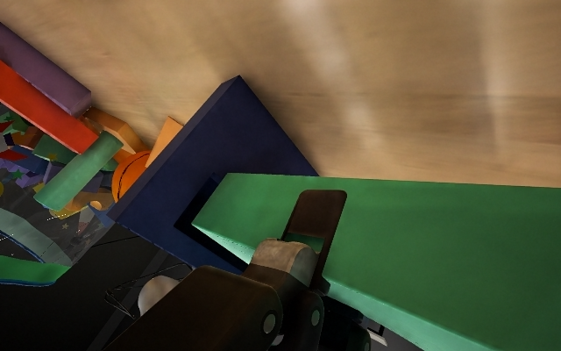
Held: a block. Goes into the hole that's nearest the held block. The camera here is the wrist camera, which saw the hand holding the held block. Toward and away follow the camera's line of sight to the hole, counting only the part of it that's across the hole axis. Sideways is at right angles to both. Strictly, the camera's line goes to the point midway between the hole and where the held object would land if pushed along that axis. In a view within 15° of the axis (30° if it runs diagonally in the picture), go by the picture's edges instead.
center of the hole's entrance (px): x=235, y=229
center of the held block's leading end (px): x=248, y=228
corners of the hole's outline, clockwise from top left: x=213, y=171, x=281, y=232, x=255, y=280, x=172, y=226
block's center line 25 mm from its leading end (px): x=271, y=235
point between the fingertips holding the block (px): x=342, y=213
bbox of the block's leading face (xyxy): [189, 172, 290, 277]
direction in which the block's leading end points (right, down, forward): [-0.67, -0.02, 0.74]
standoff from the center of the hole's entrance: 0.0077 m
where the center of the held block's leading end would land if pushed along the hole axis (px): x=241, y=226
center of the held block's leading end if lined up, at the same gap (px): x=241, y=231
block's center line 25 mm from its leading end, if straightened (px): x=271, y=235
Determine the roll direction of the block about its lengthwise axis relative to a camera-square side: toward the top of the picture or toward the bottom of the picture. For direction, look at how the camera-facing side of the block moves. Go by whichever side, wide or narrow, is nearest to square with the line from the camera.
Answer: up
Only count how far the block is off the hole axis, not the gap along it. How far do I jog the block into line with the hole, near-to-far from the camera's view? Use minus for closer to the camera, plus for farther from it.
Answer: -4.1 mm
